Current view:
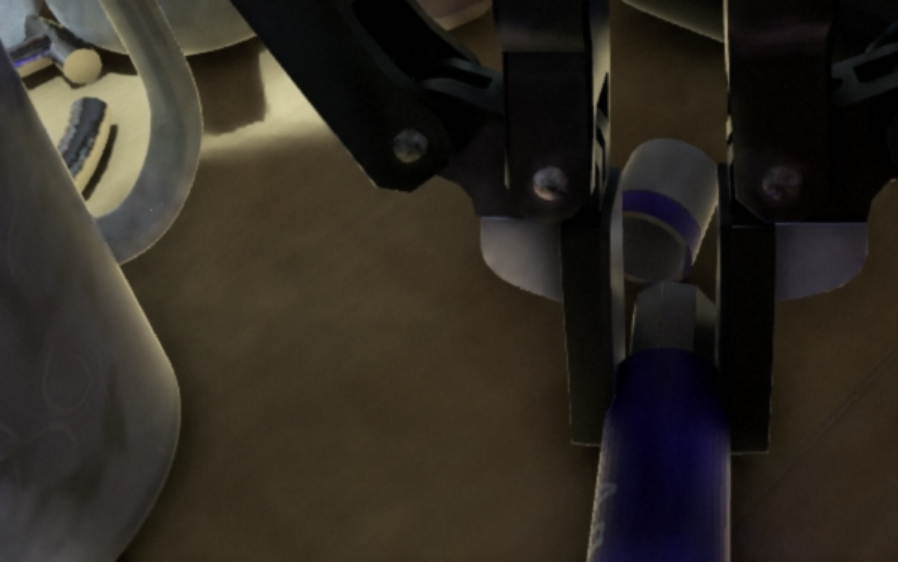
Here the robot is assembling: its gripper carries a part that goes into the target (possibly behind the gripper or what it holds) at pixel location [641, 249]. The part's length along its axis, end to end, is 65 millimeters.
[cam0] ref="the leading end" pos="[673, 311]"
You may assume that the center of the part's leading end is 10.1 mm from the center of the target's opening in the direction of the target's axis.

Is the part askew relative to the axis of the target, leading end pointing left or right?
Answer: Left

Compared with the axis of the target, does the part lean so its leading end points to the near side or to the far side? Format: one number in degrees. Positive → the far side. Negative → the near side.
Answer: +12
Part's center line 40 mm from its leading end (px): [660, 508]
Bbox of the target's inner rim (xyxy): [600, 217, 684, 280]
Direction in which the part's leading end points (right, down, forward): [0.20, -0.58, 0.79]
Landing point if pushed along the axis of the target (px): [691, 268]
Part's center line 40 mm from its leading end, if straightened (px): [589, 517]
